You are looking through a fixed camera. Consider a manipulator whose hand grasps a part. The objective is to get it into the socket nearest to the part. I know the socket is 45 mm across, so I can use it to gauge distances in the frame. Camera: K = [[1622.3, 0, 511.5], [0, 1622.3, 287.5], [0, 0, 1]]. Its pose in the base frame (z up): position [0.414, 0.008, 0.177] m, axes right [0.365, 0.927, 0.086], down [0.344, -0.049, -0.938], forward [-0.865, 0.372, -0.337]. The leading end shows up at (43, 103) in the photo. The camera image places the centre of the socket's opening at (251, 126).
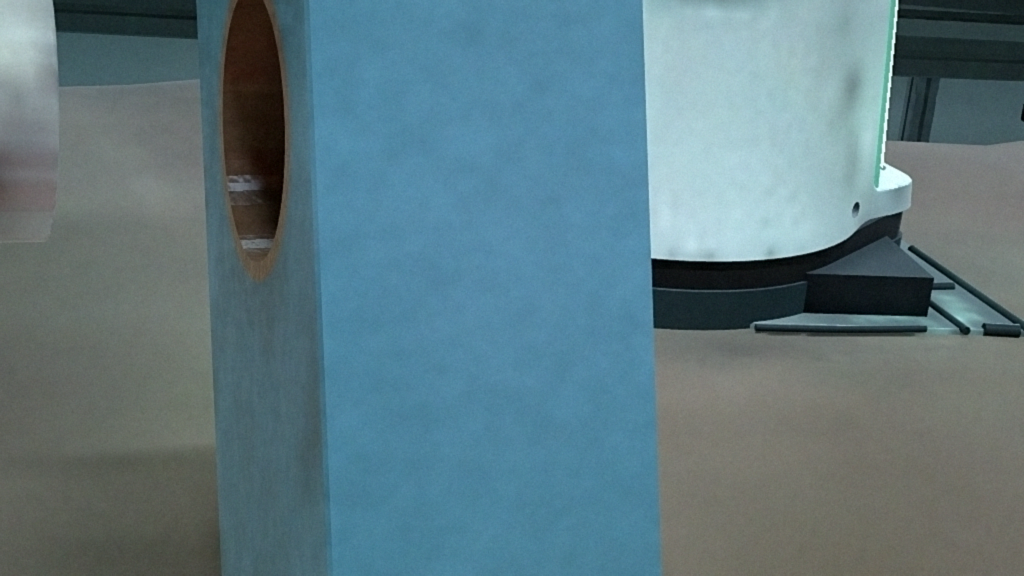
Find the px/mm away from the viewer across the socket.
1.4
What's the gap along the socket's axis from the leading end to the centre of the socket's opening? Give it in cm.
3.32 cm
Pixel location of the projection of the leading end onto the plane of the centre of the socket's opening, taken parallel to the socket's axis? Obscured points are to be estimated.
(252, 101)
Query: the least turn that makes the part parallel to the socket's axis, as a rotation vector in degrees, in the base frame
[1, 0, 0]
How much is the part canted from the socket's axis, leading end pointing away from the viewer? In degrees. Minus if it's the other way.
-0.2
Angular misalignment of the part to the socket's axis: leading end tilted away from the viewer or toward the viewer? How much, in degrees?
0.2° toward
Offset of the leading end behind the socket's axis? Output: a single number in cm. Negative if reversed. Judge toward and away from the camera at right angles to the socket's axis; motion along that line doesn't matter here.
-0.12
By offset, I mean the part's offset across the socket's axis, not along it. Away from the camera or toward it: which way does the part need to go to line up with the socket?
away
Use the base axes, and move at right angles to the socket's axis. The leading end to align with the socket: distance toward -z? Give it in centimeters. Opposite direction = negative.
0.42
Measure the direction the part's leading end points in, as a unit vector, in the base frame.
[0.01, 1.00, -0.02]
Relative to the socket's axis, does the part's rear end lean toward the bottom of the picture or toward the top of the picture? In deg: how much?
1.2° up
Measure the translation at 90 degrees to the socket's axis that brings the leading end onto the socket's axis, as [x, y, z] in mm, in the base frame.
[-0.1, 0.0, -4.2]
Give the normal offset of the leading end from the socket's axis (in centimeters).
0.42
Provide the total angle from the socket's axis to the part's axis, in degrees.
1.2
